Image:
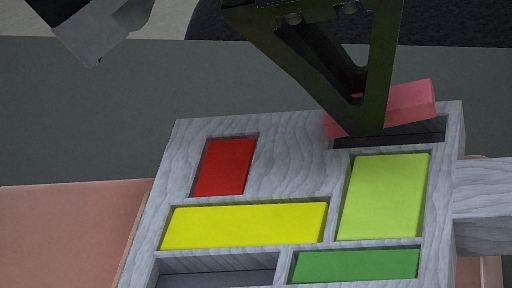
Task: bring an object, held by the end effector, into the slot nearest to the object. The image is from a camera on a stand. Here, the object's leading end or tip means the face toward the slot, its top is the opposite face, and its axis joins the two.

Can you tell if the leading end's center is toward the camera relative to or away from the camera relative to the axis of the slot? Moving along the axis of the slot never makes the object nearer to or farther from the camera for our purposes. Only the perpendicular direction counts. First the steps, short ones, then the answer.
Leading end at (381,117), slot at (387,130)
Gap along the axis ≈ 3.5 mm
Pushed straight in, it lands at (382,124)
Its miss has a component of 6.6 px away from the camera
Scale that way ≈ 1.26 px/mm
Offset = 6.6 / 1.26 = 5.2 mm
Answer: away
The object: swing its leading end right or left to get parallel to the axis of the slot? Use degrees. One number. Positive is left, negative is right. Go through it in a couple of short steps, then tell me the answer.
Leading end at (381,117)
10 mm back along its center line: (375,95)
If it were straight, that would be at (378,94)
The difference has a component of 2.9 px left
At about 2.6 px/mm, that's 2.9 / 2.6 = 1.1 mm
Its top leans asin(1.1 / 10) = 6° that way, so its leading end points right
Answer: 6
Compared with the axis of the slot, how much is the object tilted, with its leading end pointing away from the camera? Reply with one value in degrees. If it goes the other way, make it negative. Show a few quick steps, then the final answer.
Leading end at (381,117)
10 mm back along its center line: (375,95)
If it were straight, that would be at (378,94)
The difference has a component of 0.1 px toward the camera
At about 1.23 px/mm, that's 0.1 / 1.23 = 0.1 mm
Its top leans asin(0.1 / 10) = 1° that way, so its leading end points away from the camera
Answer: 1
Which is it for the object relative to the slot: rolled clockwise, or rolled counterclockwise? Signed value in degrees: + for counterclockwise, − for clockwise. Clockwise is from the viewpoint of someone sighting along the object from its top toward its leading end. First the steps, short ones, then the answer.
Across its leading end, its midline runs from (327,128) to (435,105)
Matched to the slot, that would run from (327,125) to (435,108)
So it's rolled about 6° counterclockwise
Answer: 6
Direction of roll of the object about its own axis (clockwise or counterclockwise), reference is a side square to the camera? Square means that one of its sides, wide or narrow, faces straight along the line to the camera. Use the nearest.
clockwise
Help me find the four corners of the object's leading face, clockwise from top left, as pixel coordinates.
(327,116), (434,93), (437,117), (327,140)
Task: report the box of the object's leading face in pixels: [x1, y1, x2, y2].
[327, 93, 437, 140]
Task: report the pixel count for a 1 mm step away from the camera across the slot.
1.3
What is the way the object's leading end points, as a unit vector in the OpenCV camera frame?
[0.26, 0.83, 0.49]
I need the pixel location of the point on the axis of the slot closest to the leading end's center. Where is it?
(386,123)
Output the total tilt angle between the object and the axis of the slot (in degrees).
6 degrees
